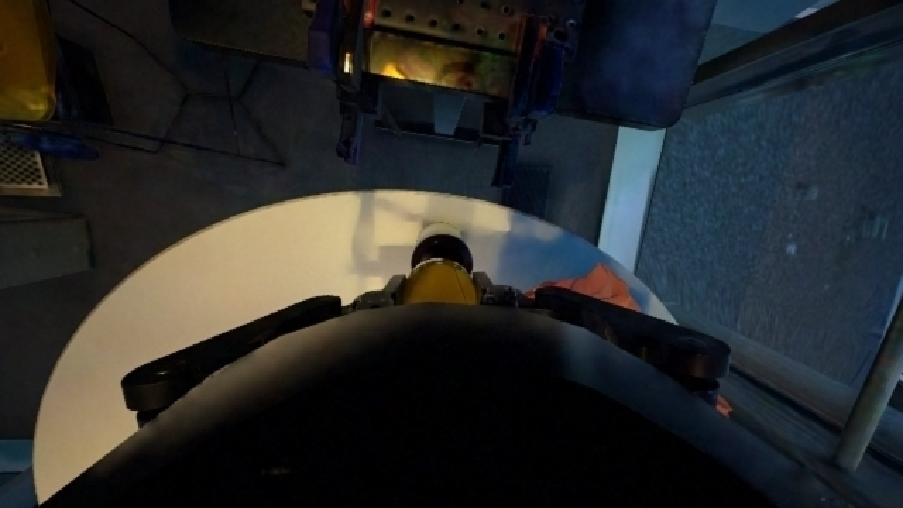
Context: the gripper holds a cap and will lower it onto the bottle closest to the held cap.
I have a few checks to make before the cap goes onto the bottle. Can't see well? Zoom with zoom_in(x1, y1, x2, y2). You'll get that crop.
zoom_in(360, 200, 510, 350)
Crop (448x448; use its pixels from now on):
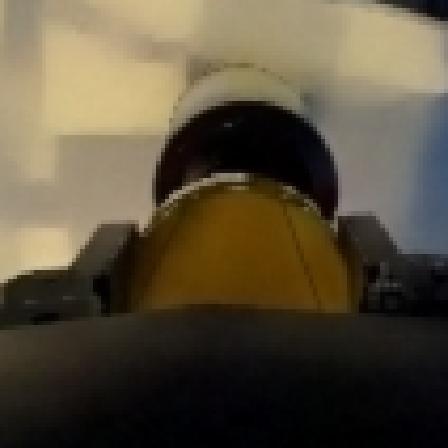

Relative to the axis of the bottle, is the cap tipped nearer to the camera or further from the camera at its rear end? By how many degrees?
5° nearer

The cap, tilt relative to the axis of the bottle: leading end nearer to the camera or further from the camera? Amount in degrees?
5° further

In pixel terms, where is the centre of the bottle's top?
x=250, y=224

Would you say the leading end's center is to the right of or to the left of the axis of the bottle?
left

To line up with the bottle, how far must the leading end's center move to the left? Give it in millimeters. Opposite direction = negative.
-4

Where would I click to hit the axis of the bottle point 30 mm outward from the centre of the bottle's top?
x=255, y=272

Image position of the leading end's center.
x=237, y=275

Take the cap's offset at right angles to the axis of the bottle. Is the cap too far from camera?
No

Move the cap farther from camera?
Yes

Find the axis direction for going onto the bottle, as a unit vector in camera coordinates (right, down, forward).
[-0.06, -0.24, 0.97]

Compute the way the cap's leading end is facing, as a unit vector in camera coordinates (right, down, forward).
[-0.06, -0.16, 0.99]

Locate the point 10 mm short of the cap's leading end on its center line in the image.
x=238, y=291

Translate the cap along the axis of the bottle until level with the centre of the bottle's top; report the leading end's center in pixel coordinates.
x=234, y=217

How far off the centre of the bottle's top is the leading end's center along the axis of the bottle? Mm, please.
Can't tell exactly from this far: about 24 to 45 mm. A closer look would settle it.
